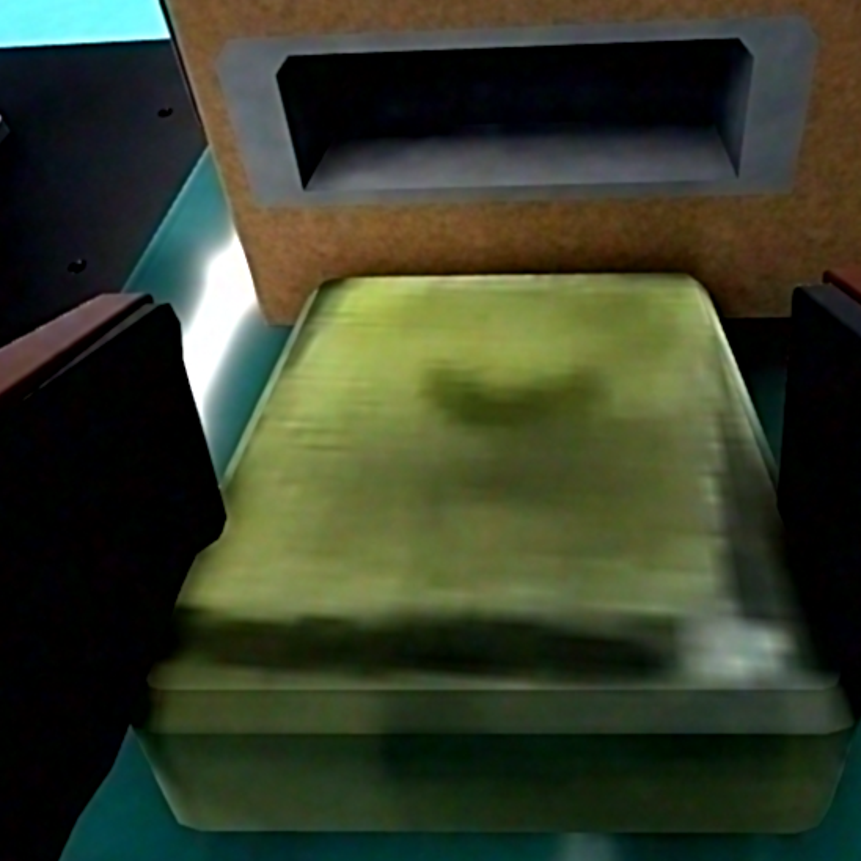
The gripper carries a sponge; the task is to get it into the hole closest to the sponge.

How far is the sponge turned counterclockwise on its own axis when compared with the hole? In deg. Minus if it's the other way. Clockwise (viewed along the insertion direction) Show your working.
Across its leading end, its midline runs from (328,319) to (690,314)
Matched to the hole, that would run from (329,322) to (690,310)
So it's rolled about 1° clockwise
=> -1
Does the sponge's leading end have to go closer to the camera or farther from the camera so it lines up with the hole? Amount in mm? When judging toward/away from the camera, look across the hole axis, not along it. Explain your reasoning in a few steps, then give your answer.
Leading end at (508,316), hole at (513,120)
Gap along the axis ≈ 2.6 mm
Pushed straight in, it lands at (509,305)
Its miss has a component of 184.3 px farther from the camera
Scale that way ≈ 6.08 px/mm
Offset = 184.3 / 6.08 = 30.3 mm
=> 30.3 mm closer
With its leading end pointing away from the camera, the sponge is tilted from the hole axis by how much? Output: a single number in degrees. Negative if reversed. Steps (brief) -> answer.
If it were straight, the sponge would be seen about 39° from end-on
It's seen about 33° from end-on
Its back end leans 39 - 33 = 6° closer to the camera, so its leading end points farther from the camera
=> 6
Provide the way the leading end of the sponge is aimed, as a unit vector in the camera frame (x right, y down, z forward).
[0.02, -0.49, 0.87]
